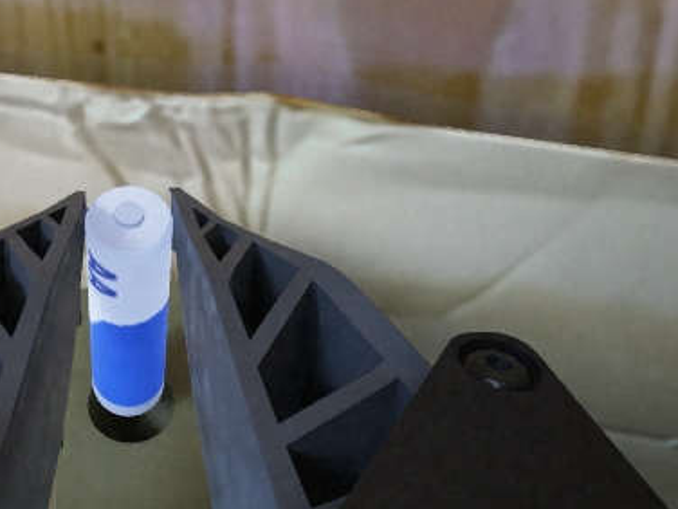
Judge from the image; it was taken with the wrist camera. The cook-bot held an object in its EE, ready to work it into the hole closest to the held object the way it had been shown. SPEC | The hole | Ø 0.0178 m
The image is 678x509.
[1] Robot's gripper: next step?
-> Tilt the object's tail end 13° away from the viewer, pivoting on its leading end. Then push it straight in.
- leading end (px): (128, 382)
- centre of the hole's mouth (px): (131, 402)
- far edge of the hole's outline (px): (130, 366)
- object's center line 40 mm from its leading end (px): (128, 252)
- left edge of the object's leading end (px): (92, 382)
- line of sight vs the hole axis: 41°
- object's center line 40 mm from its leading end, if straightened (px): (124, 216)
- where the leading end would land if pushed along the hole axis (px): (128, 402)
